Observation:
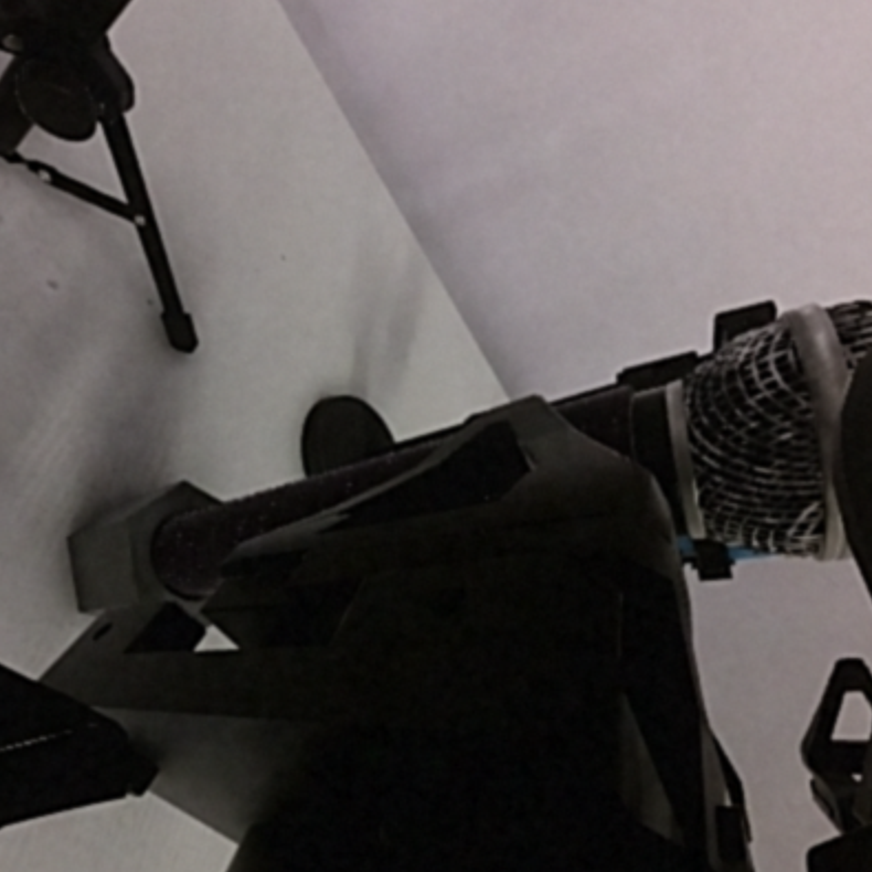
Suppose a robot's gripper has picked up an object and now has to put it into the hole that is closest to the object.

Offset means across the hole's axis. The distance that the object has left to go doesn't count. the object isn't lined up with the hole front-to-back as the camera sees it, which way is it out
forward, toward the camera
